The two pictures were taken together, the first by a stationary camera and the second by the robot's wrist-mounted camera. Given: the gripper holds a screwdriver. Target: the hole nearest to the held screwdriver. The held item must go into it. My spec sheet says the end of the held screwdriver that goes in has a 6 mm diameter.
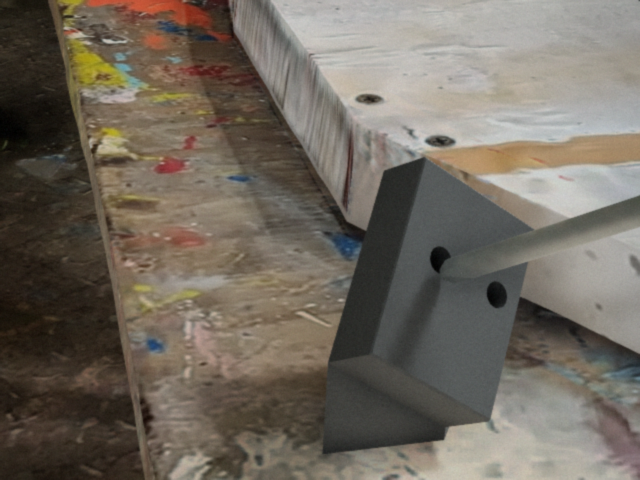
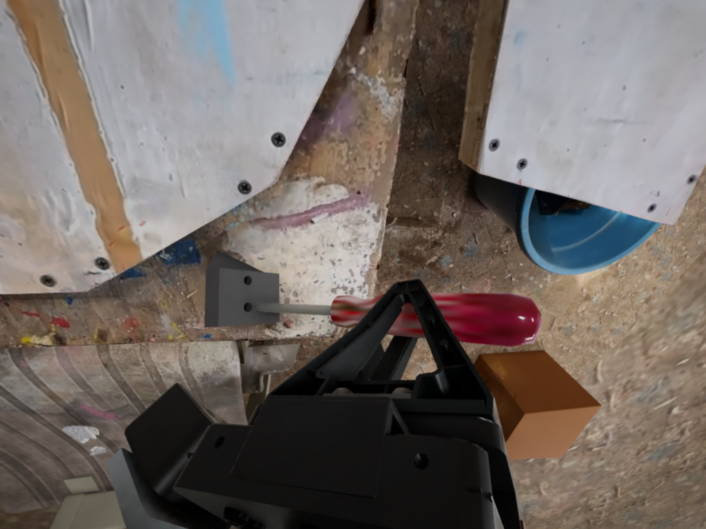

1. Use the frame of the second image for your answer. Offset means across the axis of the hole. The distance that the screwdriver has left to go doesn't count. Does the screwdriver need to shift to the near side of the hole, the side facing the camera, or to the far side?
near
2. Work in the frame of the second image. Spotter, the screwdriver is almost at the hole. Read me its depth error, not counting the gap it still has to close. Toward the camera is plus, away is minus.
-4 mm
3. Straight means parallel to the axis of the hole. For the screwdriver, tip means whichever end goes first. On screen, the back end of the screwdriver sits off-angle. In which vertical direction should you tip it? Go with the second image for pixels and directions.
Up
